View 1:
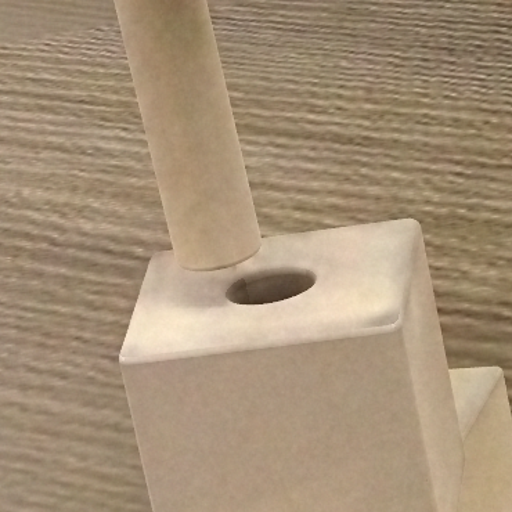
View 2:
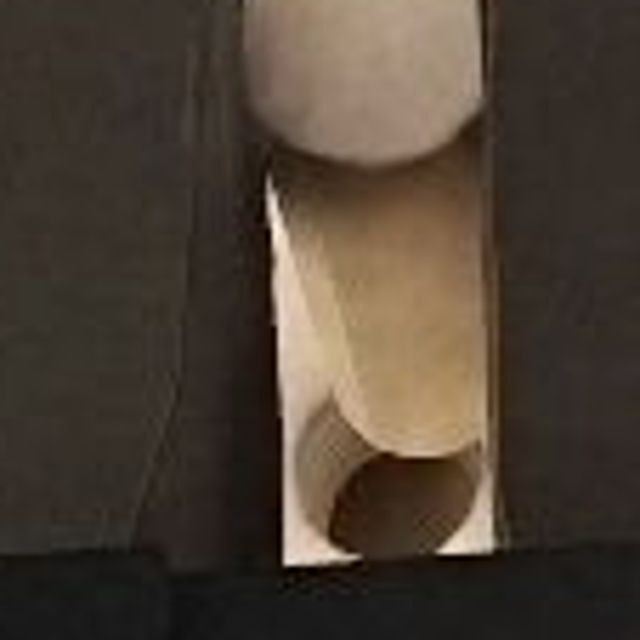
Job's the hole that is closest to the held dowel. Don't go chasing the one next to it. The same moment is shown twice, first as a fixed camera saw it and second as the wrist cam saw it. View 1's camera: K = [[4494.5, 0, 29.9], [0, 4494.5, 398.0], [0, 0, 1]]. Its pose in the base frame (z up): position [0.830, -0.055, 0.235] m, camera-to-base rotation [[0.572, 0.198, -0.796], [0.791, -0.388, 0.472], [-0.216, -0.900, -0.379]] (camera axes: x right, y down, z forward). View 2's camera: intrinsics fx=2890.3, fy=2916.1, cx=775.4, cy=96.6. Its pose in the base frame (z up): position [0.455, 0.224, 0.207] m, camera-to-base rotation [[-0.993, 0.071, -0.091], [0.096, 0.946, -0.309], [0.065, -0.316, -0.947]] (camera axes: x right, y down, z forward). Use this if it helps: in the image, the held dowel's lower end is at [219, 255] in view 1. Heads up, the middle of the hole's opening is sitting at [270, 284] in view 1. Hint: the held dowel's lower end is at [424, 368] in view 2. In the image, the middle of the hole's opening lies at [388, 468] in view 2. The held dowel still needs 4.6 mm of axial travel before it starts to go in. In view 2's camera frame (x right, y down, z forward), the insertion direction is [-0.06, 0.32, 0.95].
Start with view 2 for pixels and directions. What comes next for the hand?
Shift the held dowel 1.9 mm to the left and 4.2 mm toward the bottom of the picture. Then guide it straight in.
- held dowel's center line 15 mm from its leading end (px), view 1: [189, 124]
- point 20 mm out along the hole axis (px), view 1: [233, 109]
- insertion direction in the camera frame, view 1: [0.22, 0.90, 0.38]
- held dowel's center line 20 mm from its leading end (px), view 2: [405, 258]
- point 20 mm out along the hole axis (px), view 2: [360, 380]
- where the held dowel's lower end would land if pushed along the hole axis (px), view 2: [429, 388]
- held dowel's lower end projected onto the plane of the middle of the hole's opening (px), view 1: [228, 294]
